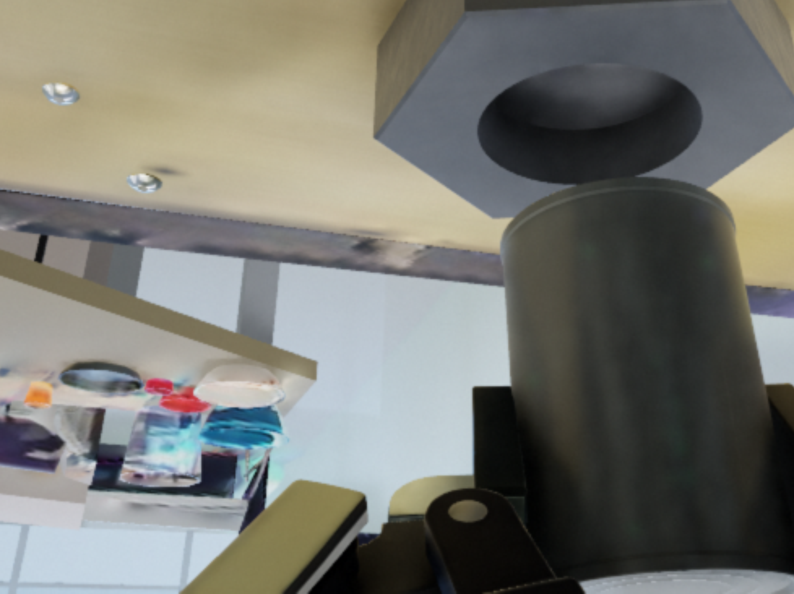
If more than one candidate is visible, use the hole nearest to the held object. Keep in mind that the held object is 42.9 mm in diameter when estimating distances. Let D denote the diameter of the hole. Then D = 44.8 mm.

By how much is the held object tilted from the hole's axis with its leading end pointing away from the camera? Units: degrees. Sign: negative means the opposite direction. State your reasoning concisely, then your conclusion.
If it were straight, the held object would be seen about 65° from end-on
It's seen about 61° from end-on
Its rear end leans 65 - 61 = 4° nearer to the camera, so its leading end points further from the camera
Final answer: 4

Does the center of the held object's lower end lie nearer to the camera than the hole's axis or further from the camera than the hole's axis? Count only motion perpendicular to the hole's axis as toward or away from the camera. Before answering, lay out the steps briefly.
Leading end at (616, 240), hole at (589, 130)
Gap along the axis ≈ 26.4 mm
Pushed straight in, it lands at (605, 119)
Its miss has a component of 8.9 px nearer to the camera
Scale that way ≈ 2.7 px/mm
Offset = 8.9 / 2.7 = 3.3 mm
Final answer: nearer

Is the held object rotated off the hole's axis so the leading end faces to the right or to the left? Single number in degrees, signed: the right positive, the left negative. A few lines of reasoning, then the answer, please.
Leading end at (616, 240)
50 mm back along its center line: (652, 518)
If it were straight, that would be at (641, 523)
The difference has a component of 11.0 px to the right
At about 6.4 px/mm, that's 11.0 / 6.4 = 1.7 mm
Its rear end leans asin(1.7 / 50) = 2° that way, so its leading end points to the left
Final answer: -2

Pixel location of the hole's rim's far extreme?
(594, 184)

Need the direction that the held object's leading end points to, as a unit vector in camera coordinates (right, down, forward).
[-0.04, -0.85, 0.52]

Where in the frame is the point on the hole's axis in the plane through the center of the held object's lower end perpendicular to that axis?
(598, 249)
